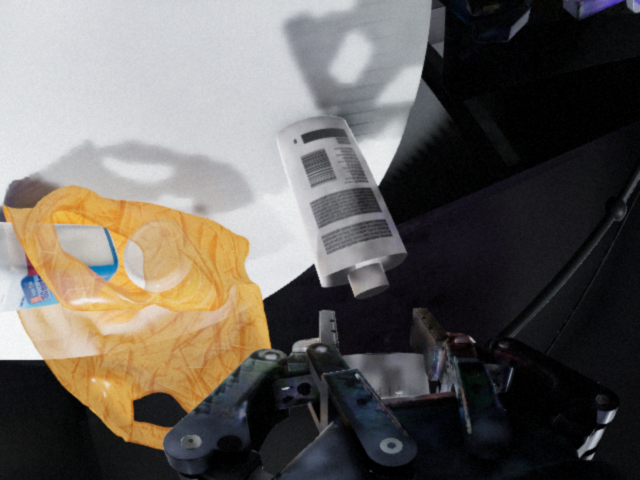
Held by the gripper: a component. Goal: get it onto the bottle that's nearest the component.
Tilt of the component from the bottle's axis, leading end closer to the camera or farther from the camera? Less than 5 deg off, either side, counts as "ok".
Farther

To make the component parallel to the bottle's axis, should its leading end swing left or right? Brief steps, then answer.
Leading end at (377, 361)
10 mm back along its center line: (378, 381)
If it were straight, that would be at (383, 380)
The difference has a component of 5.3 px left
At about 2.12 px/mm, that's 5.3 / 2.12 = 2.5 mm
Its rear end leans asin(2.5 / 10) = 14° that way, so its leading end points right
Answer: Left

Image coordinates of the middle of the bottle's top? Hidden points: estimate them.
(372, 292)

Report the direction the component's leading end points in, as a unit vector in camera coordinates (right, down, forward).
[0.01, -0.80, 0.59]

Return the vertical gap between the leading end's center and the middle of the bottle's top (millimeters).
32.6

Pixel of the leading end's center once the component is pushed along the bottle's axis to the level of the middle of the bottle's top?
(356, 299)

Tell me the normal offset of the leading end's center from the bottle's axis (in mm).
9.5
